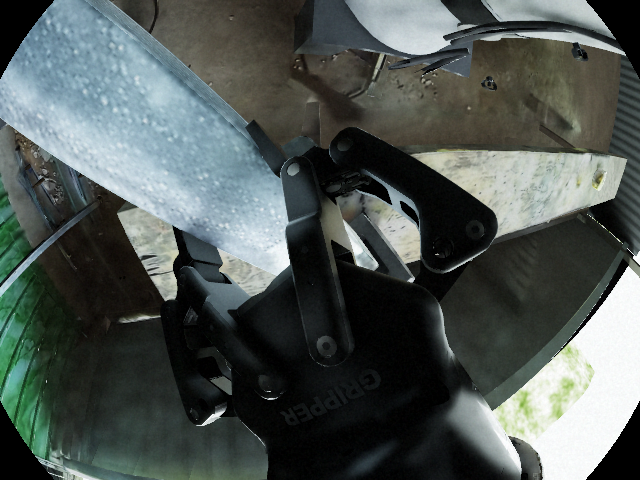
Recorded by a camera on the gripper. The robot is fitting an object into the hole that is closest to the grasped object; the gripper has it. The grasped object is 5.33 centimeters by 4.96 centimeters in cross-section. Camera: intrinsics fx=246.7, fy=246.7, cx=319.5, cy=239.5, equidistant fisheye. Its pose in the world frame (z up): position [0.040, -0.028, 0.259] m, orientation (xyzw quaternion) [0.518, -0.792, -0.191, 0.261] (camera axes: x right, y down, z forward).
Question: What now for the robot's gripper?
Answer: Tilt the object's rear end 8° down in the image and 4° toward the camera, pivoting on its leading end. Move the object 0.9 mm toward the camera. Then slide it straight in.

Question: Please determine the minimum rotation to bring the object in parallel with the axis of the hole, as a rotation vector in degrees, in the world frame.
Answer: [1, -7, 4]

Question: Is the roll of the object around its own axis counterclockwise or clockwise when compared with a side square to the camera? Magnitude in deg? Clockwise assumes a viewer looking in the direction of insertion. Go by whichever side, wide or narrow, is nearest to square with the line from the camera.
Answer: Clockwise, 19°

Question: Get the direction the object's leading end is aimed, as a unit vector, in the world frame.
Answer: [-0.92, -0.29, -0.28]
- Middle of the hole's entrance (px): (355, 268)
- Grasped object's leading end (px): (343, 263)
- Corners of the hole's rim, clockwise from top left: (323, 265), (362, 233), (390, 271), (347, 303)
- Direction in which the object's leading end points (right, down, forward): [0.50, 0.39, 0.77]
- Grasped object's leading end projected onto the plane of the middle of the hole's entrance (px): (354, 267)
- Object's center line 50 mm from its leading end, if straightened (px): (316, 253)
